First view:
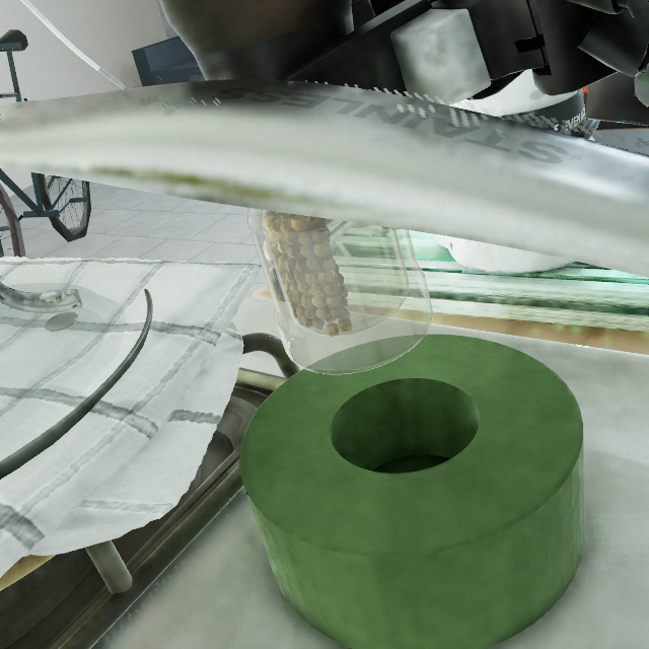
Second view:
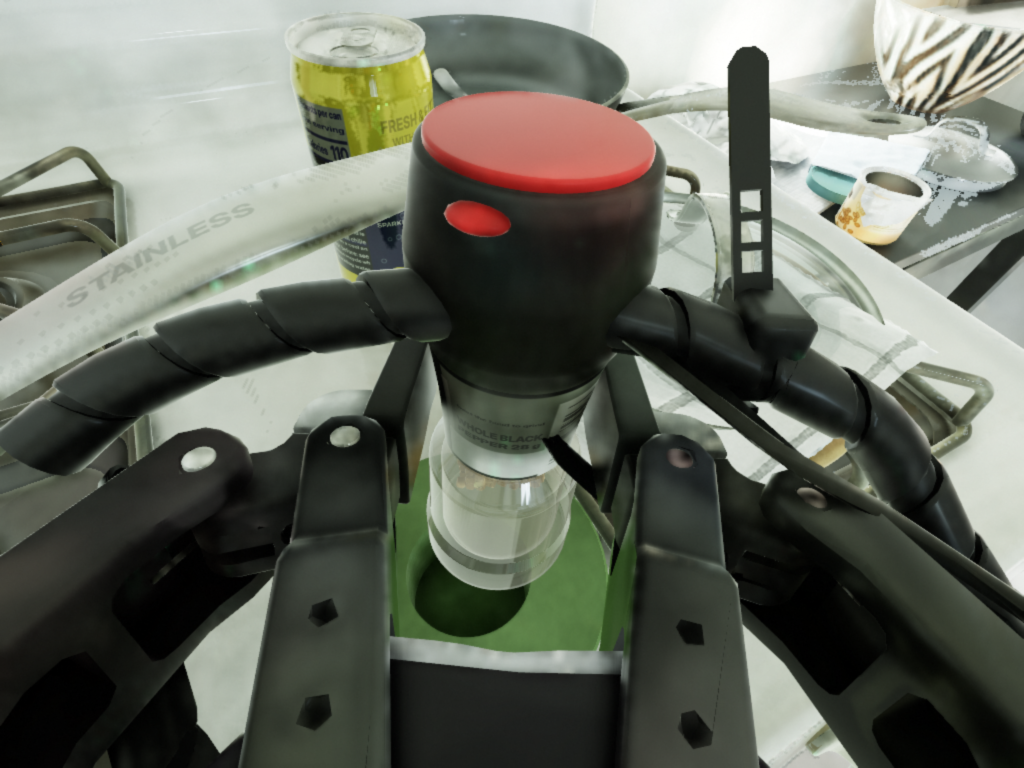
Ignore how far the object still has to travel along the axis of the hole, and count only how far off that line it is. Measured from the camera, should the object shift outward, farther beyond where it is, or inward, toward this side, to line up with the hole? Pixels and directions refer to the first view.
Inward

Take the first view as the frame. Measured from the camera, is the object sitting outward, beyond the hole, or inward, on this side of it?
Outward

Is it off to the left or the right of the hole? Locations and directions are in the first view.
left

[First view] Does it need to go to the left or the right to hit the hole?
right

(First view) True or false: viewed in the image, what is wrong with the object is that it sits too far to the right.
False

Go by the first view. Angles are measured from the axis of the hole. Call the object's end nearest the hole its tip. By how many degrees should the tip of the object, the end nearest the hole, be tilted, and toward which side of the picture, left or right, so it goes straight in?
4° to the left

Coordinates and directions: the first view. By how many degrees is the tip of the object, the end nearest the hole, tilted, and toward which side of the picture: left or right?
4° to the right

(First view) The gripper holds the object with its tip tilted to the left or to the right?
The tip is tilted to the right.
